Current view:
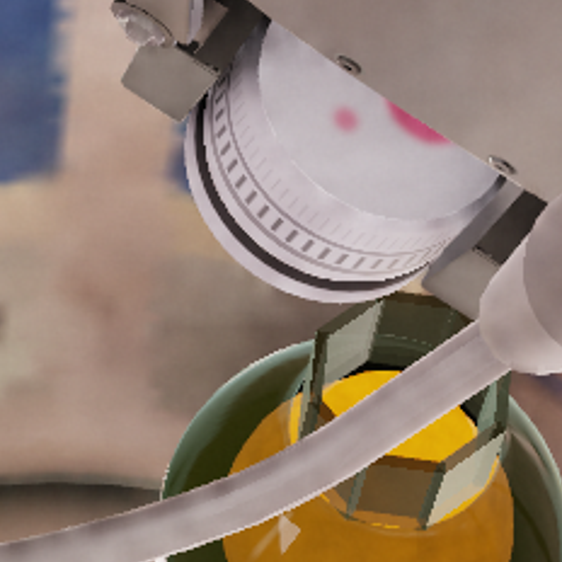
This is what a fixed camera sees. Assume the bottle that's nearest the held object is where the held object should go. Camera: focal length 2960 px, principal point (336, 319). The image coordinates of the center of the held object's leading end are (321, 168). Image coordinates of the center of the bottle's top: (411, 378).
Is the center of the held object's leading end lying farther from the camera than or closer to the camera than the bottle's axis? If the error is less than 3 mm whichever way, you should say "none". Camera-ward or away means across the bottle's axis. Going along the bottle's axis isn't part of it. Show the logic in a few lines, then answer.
Leading end at (321, 168), bottle at (411, 378)
Gap along the axis ≈ 34.6 mm
Pushed straight on, it lands at (283, 331)
Its miss has a component of 10.7 px farther from the camera
Scale that way ≈ 7.89 px/mm
Offset = 10.7 / 7.89 = 1.4 mm
Answer: none
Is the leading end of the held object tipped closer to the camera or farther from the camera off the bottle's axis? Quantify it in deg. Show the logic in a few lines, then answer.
Leading end at (321, 168)
10 mm back along its center line: (357, 128)
If it were straight, that would be at (334, 115)
The difference has a component of 4.2 px closer to the camera
At about 8.55 px/mm, that's 4.2 / 8.55 = 0.5 mm
Its top leans asin(0.5 / 10) = 3° that way, so its leading end points farther from the camera
Answer: 3° farther
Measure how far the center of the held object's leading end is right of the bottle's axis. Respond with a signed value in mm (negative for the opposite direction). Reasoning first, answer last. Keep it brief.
Leading end at (321, 168), bottle at (411, 378)
Gap along the axis ≈ 34.6 mm
Pushed straight on, it lands at (283, 331)
Its miss has a component of 135.9 px left
Scale that way ≈ 9.02 px/mm
Offset = 135.9 / 9.02 = 15.1 mm
Answer: -15.1
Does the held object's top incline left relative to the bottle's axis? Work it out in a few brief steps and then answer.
Leading end at (321, 168)
10 mm back along its center line: (357, 128)
If it were straight, that would be at (334, 115)
The difference has a component of 26.0 px right
At about 10.22 px/mm, that's 26.0 / 10.22 = 2.5 mm
Its top leans asin(2.5 / 10) = 14° that way, so its leading end points left
Answer: no
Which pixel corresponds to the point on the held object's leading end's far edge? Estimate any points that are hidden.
(358, 51)
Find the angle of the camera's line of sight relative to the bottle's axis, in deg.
29
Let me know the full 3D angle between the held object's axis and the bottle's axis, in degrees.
15
